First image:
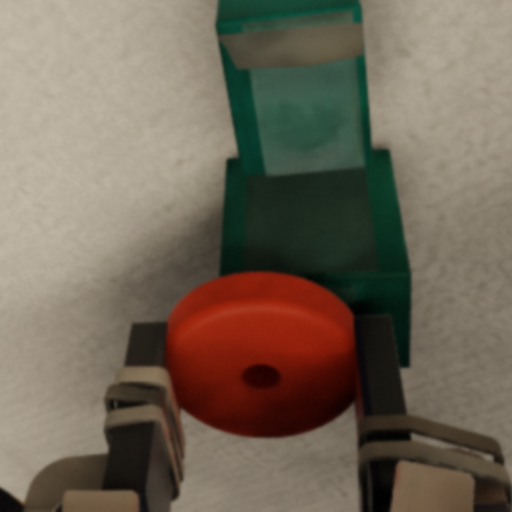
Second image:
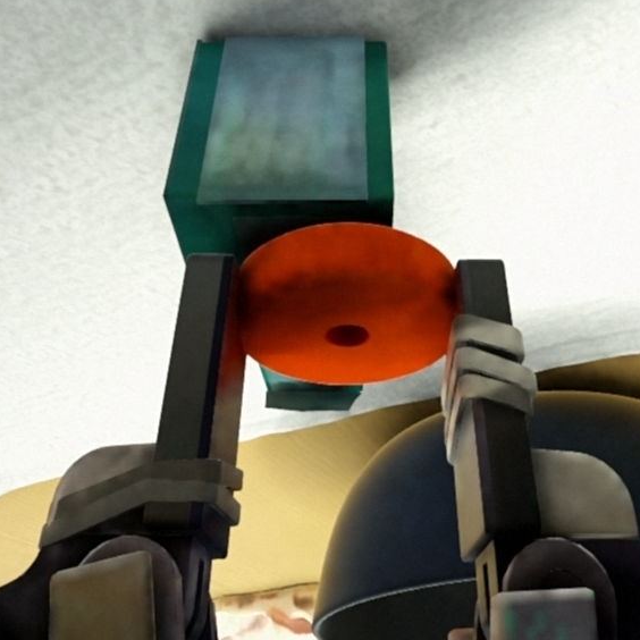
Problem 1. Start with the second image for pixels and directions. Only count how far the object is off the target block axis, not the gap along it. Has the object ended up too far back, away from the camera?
Yes
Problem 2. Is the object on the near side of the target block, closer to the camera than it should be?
No
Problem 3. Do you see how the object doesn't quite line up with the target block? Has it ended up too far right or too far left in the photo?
It's ended up too far right.
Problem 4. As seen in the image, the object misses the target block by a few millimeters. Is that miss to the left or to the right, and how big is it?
To the right, 10.3 mm
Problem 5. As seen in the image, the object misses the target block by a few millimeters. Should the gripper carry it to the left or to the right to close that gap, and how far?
To the left, 10.3 mm
